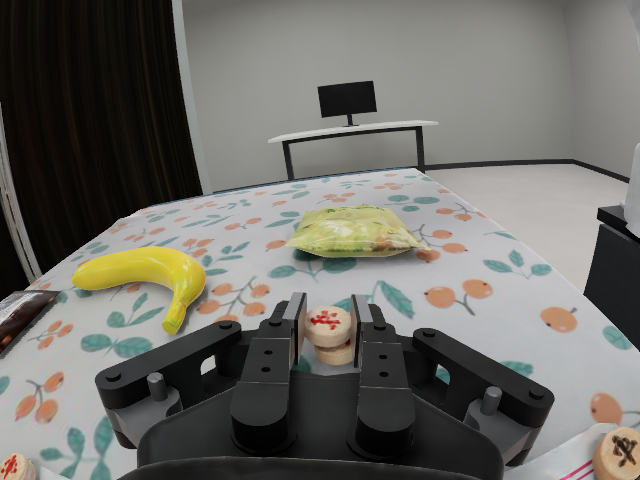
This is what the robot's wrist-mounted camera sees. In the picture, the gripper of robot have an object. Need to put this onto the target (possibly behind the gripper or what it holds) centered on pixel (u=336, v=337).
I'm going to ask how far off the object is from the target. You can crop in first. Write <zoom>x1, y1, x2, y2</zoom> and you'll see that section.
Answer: <zoom>270, 270, 390, 390</zoom>
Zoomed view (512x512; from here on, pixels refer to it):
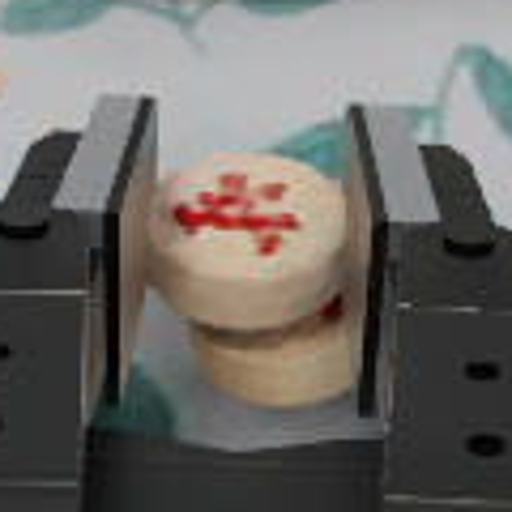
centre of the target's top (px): (284,288)
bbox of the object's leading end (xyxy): [143, 207, 346, 336]
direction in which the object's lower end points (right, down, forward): [-0.01, 0.92, 0.39]
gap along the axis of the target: 4.1 mm
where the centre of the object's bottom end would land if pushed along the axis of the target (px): (249,293)
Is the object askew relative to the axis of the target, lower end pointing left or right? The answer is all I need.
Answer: left
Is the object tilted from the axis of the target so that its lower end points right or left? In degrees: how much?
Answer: 9 deg left
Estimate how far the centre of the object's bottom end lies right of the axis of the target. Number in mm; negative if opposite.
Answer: -4.3
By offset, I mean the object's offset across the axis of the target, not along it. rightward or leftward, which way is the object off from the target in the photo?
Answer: leftward
